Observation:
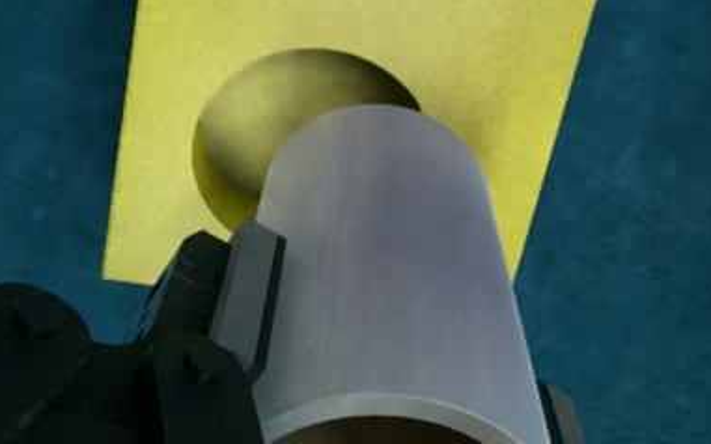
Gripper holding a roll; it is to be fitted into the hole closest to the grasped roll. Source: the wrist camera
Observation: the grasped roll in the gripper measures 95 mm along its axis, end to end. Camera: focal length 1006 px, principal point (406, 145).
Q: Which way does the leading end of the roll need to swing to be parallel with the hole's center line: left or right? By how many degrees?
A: 5 degrees left
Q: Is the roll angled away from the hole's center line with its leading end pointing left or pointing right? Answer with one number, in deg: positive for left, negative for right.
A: -5
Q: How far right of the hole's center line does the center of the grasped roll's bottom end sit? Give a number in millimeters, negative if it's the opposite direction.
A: 11.8
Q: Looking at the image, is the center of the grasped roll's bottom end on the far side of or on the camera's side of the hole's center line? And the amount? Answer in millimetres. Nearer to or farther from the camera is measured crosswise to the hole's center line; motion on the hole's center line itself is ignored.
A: 7.6 mm to the far side
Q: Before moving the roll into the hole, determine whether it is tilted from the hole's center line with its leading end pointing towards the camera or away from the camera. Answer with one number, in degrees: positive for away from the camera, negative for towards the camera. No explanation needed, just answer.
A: 0
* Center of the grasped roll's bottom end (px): (376, 204)
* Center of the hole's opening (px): (314, 159)
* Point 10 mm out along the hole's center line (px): (315, 177)
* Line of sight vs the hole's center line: 23 degrees
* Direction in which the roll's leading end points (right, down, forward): [-0.03, -0.39, 0.92]
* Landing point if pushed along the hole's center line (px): (372, 183)
